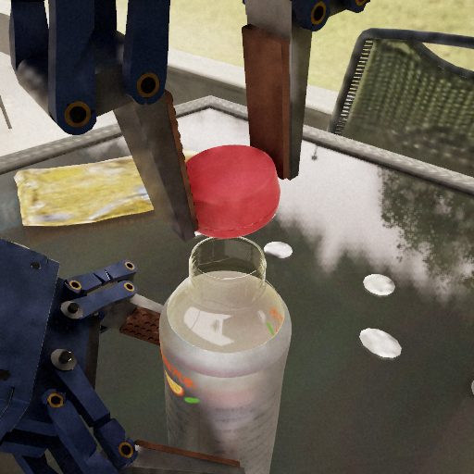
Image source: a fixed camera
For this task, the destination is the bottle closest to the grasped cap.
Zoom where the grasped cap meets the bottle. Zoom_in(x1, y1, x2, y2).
zoom_in(120, 110, 320, 310)
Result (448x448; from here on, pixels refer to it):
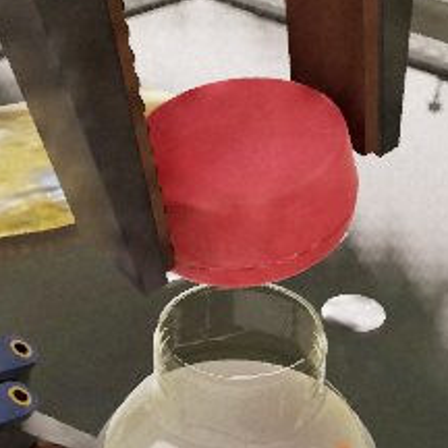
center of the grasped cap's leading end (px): [248, 218]
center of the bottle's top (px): [241, 325]
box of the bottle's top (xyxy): [158, 279, 322, 378]
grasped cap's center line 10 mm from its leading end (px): [240, 173]
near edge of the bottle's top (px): [238, 379]
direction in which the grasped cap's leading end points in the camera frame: [0.12, 0.72, 0.68]
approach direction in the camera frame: [-0.04, 0.82, 0.56]
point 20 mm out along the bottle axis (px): [244, 231]
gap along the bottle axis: 18.1 mm
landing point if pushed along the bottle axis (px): [245, 301]
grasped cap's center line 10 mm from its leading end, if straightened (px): [250, 167]

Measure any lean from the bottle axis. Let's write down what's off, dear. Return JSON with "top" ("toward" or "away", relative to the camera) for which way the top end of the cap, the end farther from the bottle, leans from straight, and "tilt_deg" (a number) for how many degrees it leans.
{"top": "toward", "tilt_deg": 9}

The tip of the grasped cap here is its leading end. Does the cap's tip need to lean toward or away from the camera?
It needs to lean toward the camera.

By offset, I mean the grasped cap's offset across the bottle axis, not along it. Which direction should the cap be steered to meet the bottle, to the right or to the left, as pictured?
It should be steered to the left.

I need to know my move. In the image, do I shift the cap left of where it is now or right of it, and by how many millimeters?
Left of it, 0.7 mm

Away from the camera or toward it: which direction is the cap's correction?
Toward the camera.

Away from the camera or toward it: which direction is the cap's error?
Away from the camera.
